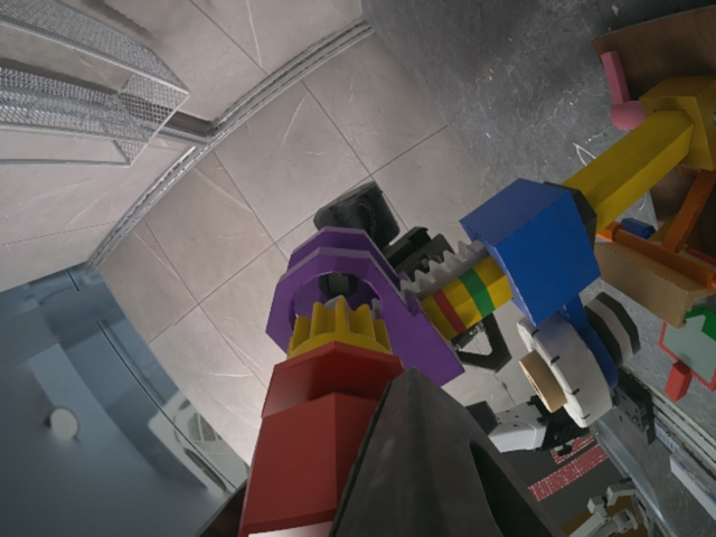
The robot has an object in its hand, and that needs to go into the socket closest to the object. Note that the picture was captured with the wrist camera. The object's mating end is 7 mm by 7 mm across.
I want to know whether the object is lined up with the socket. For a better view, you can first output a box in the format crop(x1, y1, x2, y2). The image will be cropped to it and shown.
crop(270, 260, 390, 380)
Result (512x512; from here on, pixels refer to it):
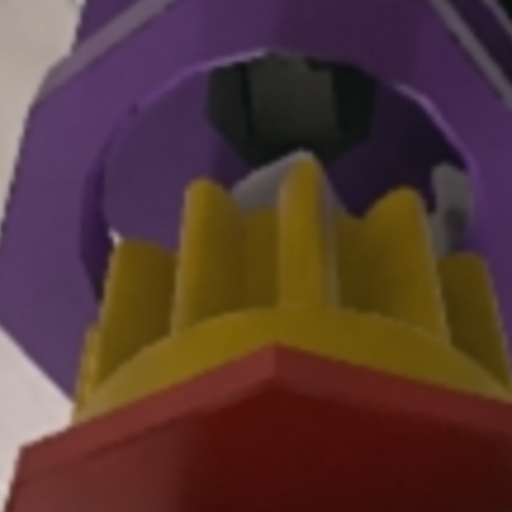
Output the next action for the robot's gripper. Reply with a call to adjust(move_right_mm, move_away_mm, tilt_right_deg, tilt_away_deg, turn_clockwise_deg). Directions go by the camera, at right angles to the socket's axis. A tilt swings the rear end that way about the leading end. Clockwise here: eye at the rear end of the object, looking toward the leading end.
adjust(-0.3, -0.4, -2, -2, 21)
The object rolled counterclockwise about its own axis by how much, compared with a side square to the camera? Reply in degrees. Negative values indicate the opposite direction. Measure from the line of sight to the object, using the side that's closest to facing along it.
26
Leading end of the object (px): (291, 182)
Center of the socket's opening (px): (291, 95)
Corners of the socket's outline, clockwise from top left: (243, 59), (330, 51), (338, 131), (253, 138)
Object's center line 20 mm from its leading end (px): (294, 320)
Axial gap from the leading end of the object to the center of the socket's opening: 17.3 mm
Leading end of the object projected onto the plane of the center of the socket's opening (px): (295, 99)
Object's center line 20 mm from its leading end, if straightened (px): (285, 312)
